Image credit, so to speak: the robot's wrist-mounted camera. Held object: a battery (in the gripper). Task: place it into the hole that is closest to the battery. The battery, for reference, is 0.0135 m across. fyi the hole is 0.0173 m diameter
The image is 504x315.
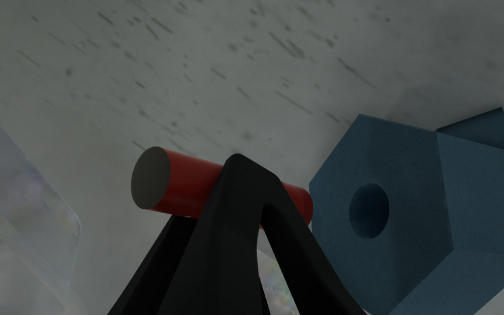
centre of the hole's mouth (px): (368, 211)
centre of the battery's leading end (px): (295, 211)
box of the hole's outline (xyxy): [349, 183, 389, 239]
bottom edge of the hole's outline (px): (365, 239)
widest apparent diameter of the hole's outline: 57 px
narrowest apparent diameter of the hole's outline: 40 px
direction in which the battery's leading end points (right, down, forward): [0.68, 0.21, 0.70]
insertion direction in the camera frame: [0.84, 0.15, 0.52]
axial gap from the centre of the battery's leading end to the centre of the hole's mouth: 31.0 mm
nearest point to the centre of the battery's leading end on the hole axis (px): (287, 199)
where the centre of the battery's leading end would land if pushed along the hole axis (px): (377, 221)

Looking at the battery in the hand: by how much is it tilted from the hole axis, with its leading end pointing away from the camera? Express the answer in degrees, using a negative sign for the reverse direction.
14

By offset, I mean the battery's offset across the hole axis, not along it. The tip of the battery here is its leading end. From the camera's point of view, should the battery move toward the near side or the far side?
Toward the far side.

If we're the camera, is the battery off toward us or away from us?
toward us

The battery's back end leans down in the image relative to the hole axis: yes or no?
no
